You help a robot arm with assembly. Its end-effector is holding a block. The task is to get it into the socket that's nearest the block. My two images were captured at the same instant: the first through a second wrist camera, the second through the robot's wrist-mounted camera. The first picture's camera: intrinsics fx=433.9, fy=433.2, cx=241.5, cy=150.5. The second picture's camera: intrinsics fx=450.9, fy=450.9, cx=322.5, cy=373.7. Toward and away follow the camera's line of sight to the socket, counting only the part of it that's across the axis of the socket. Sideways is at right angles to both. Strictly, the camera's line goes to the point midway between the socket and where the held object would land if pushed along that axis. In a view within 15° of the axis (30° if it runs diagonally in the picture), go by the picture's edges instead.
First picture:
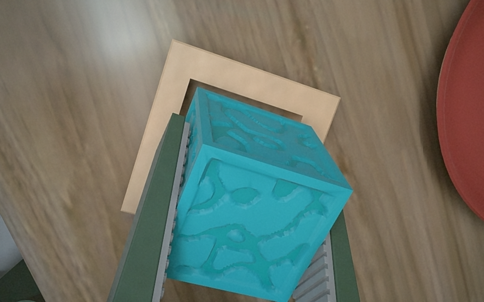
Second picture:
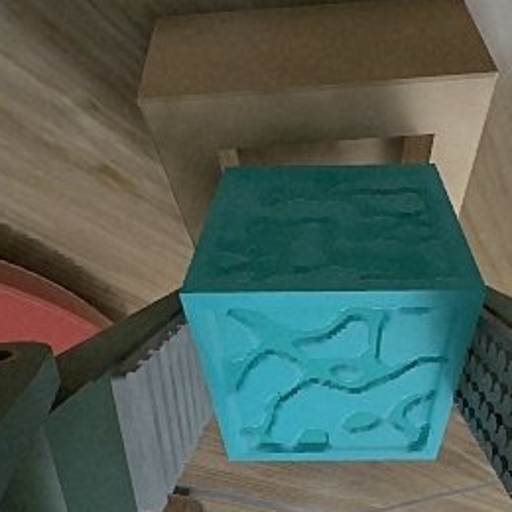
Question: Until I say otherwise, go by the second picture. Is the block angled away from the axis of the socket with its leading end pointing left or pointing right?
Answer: Right
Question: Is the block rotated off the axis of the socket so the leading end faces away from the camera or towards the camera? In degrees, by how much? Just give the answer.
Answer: Away, 14 deg
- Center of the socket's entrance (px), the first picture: [229, 153]
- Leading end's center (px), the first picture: [233, 159]
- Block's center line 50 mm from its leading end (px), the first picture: [249, 233]
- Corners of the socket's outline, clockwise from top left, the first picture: [190, 78], [303, 115], [264, 221], [154, 192]
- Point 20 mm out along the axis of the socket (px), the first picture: [235, 165]
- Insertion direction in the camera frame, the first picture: [-0.15, -0.22, 0.96]
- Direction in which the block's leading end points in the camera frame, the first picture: [-0.12, -0.45, 0.88]
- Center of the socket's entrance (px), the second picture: [328, 227]
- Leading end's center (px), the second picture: [330, 256]
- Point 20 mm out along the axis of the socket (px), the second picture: [333, 279]
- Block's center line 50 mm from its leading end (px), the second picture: [332, 392]
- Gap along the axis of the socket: 11.3 mm
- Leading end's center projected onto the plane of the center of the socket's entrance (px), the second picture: [327, 228]
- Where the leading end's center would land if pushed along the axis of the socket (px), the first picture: [229, 153]
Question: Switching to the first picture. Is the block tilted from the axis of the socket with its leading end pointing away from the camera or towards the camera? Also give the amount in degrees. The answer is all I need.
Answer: Towards, 12 deg
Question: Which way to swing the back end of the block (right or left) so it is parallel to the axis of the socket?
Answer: Right
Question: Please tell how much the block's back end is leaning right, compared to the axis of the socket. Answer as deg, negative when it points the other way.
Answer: -7
